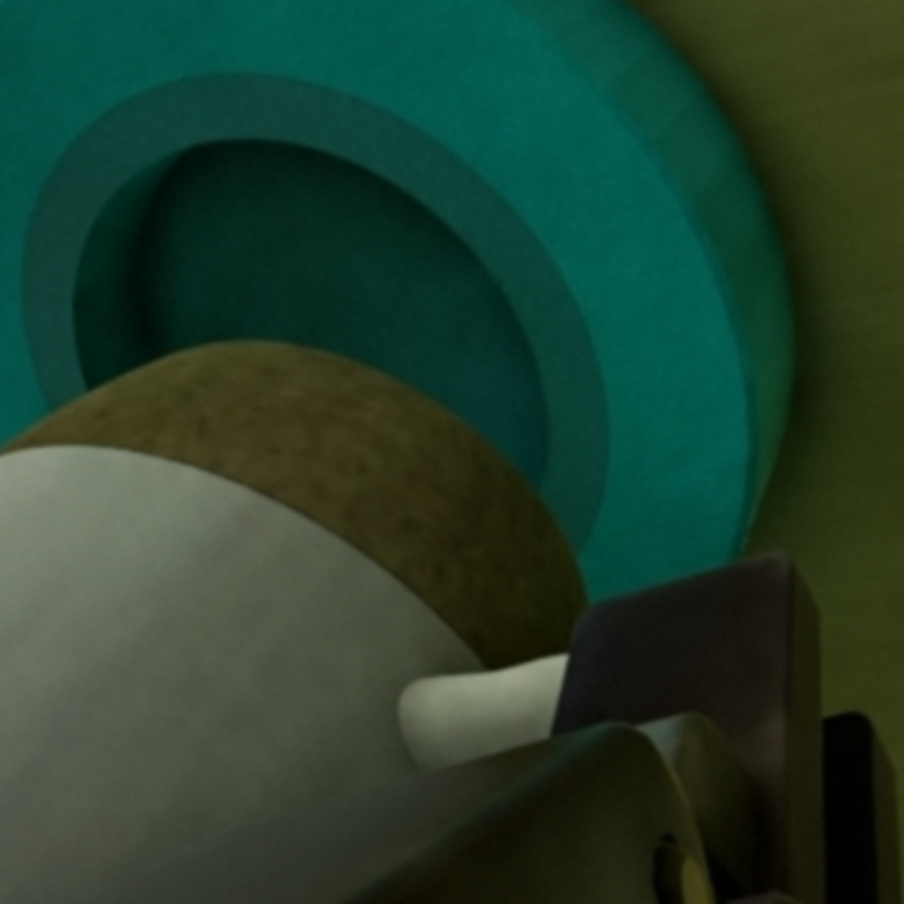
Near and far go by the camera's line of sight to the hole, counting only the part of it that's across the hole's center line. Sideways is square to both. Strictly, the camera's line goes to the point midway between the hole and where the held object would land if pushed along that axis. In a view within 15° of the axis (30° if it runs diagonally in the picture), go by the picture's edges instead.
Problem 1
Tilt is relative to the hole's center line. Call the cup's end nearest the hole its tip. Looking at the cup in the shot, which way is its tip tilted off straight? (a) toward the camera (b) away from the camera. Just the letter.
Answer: a
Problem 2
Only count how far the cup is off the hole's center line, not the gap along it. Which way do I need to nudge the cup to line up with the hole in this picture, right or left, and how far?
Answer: Left, 22 mm
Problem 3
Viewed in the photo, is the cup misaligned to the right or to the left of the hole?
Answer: Right
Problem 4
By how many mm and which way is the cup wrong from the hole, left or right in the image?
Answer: 22 mm right
